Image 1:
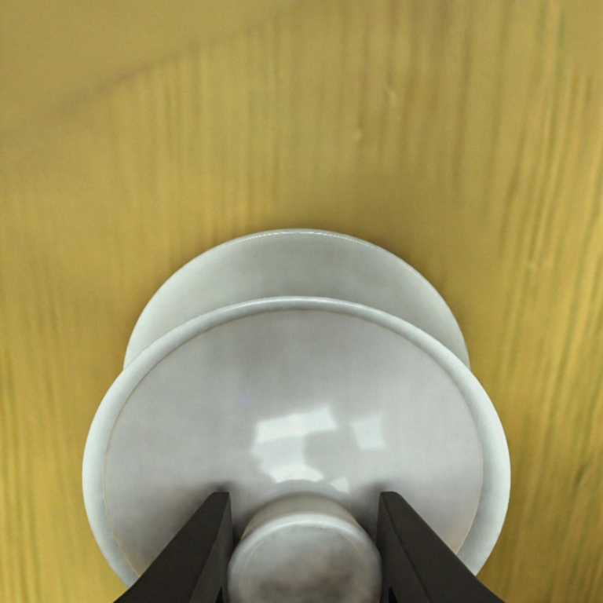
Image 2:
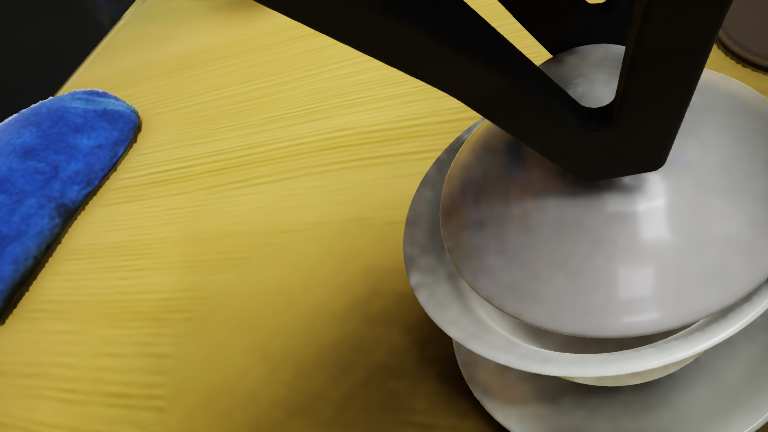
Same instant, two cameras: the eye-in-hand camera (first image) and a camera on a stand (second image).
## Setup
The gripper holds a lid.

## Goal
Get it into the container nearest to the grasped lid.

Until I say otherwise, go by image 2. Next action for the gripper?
Swing the lid's rear end 3° further from the camera, pivoting on its leading end. Move the lid 5 mm to the left. Then guide it straight in.
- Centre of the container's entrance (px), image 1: (295, 497)
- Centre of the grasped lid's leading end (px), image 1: (295, 483)
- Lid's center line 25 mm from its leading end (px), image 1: (304, 570)
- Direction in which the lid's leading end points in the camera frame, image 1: [-0.06, -0.31, 0.95]
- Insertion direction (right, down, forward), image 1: [-0.01, -0.34, 0.94]
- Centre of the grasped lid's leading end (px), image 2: (602, 184)
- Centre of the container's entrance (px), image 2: (579, 195)
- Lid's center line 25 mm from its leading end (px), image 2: (585, 102)
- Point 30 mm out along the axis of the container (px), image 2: (550, 95)
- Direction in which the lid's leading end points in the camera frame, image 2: [0.40, 0.58, 0.71]
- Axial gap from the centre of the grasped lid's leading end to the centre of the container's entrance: 3 mm
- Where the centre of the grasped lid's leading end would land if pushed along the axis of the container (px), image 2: (604, 193)
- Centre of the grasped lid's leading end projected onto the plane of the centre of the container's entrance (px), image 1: (295, 474)
